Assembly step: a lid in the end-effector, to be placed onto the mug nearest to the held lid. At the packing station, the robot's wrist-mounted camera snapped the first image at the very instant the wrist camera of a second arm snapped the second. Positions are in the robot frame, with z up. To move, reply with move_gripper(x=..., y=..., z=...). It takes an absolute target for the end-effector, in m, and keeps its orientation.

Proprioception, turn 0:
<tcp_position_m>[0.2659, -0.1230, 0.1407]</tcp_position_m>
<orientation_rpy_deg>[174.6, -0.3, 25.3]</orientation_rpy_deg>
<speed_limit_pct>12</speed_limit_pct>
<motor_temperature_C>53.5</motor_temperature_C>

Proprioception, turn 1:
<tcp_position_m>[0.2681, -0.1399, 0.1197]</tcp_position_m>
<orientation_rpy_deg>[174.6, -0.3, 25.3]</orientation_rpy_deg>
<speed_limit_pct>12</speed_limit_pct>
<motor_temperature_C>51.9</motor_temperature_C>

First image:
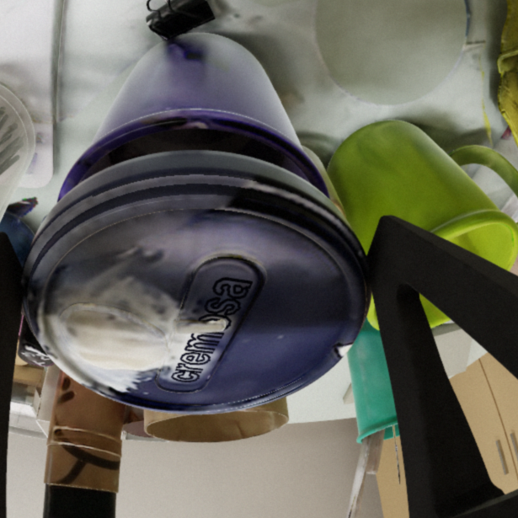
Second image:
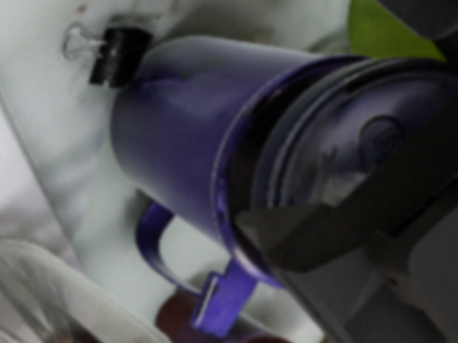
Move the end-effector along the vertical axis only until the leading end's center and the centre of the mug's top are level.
move_gripper(x=0.2681, y=-0.1399, z=0.0958)
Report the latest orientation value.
[174.6, -0.3, 25.3]
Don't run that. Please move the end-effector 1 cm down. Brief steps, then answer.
Now at [0.2681, -0.1399, 0.1197]
Move by [0.0000, 0.0000, -0.0100]
x: 0.2681 + 0.0000 = 0.2681
y: -0.1399 + 0.0000 = -0.1399
z: 0.1197 - 0.0100 = 0.1097
Answer: move_gripper(x=0.2681, y=-0.1399, z=0.1097)
